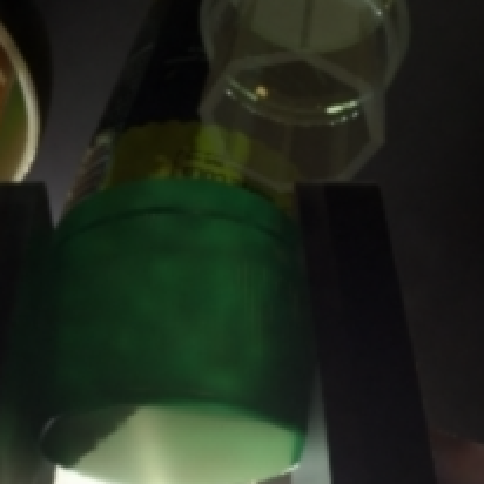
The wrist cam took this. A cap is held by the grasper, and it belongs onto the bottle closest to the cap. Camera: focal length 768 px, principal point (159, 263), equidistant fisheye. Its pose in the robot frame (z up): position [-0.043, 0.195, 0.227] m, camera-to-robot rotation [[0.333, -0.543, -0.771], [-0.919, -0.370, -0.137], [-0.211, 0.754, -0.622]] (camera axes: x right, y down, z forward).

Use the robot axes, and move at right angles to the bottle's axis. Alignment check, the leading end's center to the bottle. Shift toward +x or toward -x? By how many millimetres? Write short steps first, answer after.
Move to the right ≈ 8.6 mm, along [0.27, -0.96, 0.00]
Move away from the viewer ≈ -4.6 mm, along [-0.96, -0.27, 0.00]
x: 8.6 × 0.27 + -4.6 × -0.96 = 6.7 mm
Answer: 6.7 mm +x
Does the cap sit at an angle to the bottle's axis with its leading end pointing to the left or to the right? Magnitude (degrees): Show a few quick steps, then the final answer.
Leading end at (177, 258)
10 mm back along its center line: (175, 350)
If it were straight, that would be at (155, 343)
The difference has a component of 20.3 px to the right
At about 11.25 px/mm, that's 20.3 / 11.25 = 1.8 mm
Its back end leans asin(1.8 / 10) = 10° that way, so its leading end points to the left
Answer: 10° left
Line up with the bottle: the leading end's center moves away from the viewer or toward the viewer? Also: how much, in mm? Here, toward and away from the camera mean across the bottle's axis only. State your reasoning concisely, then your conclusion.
Leading end at (177, 258), bottle at (291, 125)
Gap along the axis ≈ 17.3 mm
Pushed straight on, it lands at (208, 141)
Its miss has a component of 31.7 px away from the viewer
Scale that way ≈ 6.94 px/mm
Offset = 31.7 / 6.94 = 4.6 mm
Answer: 4.6 mm toward
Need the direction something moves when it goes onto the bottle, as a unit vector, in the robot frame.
[0.00, 0.00, -1.00]
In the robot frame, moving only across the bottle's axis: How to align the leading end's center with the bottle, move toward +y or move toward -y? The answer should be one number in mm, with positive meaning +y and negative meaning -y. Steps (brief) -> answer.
Move to the right ≈ 8.6 mm, along [0.27, -0.96, 0.00]
Move away from the viewer ≈ -4.6 mm, along [-0.96, -0.27, 0.00]
y: 8.6 × -0.96 + -4.6 × -0.27 = -7.0 mm
Answer: -7.0
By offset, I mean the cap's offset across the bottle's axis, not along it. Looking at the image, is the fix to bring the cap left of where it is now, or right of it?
The fix is to bring it right.
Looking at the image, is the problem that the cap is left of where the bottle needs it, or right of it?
It's left of it.
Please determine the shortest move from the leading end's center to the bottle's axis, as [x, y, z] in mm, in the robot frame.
[6.7, -7.0, 0.0]
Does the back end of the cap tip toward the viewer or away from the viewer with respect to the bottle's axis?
away
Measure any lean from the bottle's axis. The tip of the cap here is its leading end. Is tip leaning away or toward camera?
toward
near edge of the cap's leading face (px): (190, 175)
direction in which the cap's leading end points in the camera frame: [0.04, -0.83, 0.56]
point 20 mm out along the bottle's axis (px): (270, 268)
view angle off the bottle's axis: 39°
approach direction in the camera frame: [0.21, -0.75, 0.62]
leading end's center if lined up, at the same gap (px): (273, 245)
